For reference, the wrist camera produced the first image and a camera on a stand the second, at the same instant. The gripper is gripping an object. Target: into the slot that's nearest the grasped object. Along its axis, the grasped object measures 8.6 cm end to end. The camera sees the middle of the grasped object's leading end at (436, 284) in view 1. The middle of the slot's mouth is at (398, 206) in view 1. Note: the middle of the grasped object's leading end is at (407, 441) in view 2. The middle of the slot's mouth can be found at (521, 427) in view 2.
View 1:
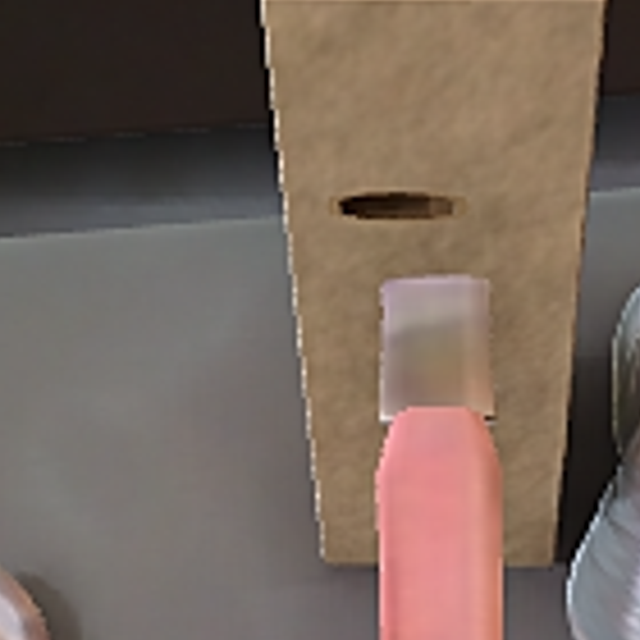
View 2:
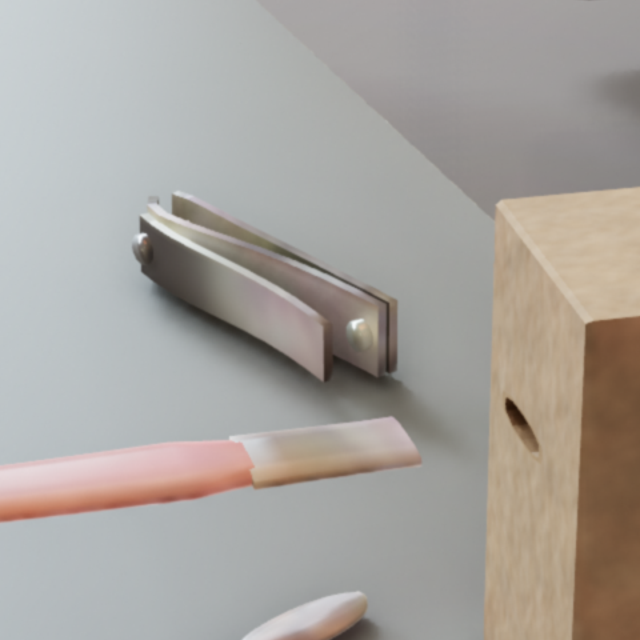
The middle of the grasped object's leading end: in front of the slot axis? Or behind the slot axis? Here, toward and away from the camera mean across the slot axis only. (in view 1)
In front
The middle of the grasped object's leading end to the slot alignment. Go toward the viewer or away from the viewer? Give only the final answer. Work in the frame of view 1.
Away
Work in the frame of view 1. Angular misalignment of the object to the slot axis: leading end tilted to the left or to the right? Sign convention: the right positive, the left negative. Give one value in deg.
-1
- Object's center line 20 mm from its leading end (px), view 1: (438, 473)
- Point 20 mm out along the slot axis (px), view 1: (391, 379)
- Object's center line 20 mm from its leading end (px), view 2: (177, 470)
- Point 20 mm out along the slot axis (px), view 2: (300, 452)
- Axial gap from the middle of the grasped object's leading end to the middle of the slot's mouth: 11.4 mm
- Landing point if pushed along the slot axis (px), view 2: (534, 426)
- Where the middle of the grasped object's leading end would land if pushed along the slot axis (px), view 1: (437, 188)
